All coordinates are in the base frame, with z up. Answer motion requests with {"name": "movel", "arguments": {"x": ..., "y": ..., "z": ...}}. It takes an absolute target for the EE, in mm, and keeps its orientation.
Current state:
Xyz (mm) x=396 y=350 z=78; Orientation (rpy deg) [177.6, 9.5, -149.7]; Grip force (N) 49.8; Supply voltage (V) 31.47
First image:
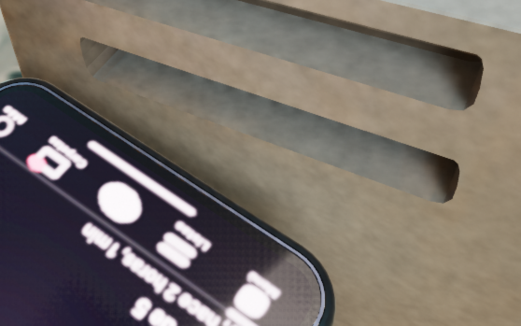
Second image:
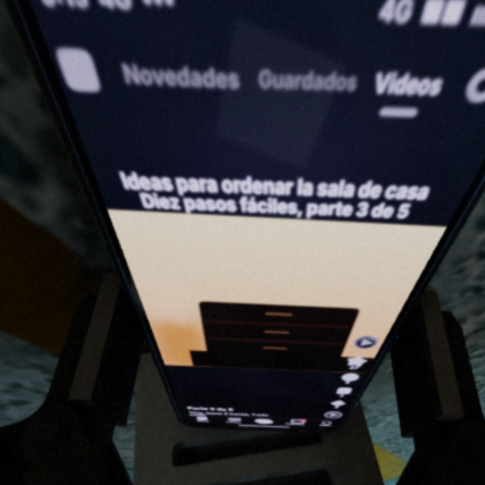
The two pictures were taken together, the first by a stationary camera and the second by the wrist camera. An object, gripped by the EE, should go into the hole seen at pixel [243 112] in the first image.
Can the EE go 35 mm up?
{"name": "movel", "arguments": {"x": 396, "y": 350, "z": 113}}
